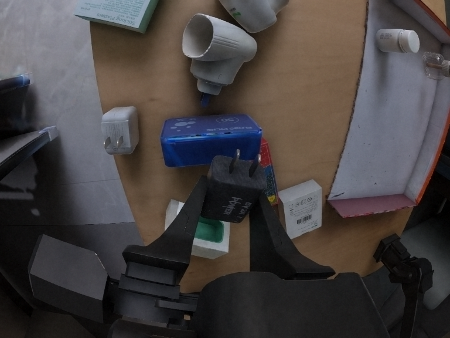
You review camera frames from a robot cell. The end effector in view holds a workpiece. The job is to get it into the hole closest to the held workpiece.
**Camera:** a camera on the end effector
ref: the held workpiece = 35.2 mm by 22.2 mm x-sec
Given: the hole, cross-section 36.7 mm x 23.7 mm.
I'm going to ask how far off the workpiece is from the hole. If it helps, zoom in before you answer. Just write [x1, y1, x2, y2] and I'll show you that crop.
[110, 120, 280, 290]
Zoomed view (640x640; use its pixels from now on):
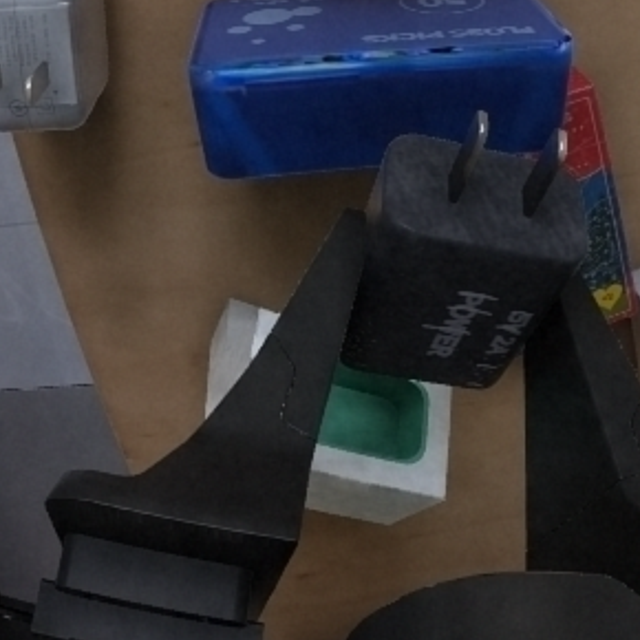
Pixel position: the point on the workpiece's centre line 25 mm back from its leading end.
(453, 266)
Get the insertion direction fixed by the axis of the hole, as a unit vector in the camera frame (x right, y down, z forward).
[-0.45, 0.52, 0.72]
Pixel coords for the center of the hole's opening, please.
(361, 408)
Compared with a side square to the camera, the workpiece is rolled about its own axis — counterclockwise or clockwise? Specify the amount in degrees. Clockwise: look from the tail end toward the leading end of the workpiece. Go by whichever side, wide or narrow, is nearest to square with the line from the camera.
21.3° counterclockwise
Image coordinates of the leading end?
(417, 336)
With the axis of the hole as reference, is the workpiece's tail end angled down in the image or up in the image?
Up
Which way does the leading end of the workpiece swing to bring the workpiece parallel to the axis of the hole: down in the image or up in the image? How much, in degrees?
6.3° up
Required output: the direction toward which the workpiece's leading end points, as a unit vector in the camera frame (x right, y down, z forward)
[-0.27, 0.65, 0.71]
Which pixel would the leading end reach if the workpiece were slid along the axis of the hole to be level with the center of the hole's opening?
(322, 416)
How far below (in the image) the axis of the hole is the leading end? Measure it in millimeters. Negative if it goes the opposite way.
+4
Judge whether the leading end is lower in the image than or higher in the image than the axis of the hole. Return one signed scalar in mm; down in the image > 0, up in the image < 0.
+4
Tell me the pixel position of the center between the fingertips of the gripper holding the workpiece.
(443, 243)
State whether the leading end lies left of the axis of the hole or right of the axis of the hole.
Left
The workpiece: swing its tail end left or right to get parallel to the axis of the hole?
Right
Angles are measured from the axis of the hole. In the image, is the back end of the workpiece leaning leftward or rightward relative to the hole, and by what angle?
Leftward, 11.0°
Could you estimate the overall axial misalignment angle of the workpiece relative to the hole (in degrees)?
12.8
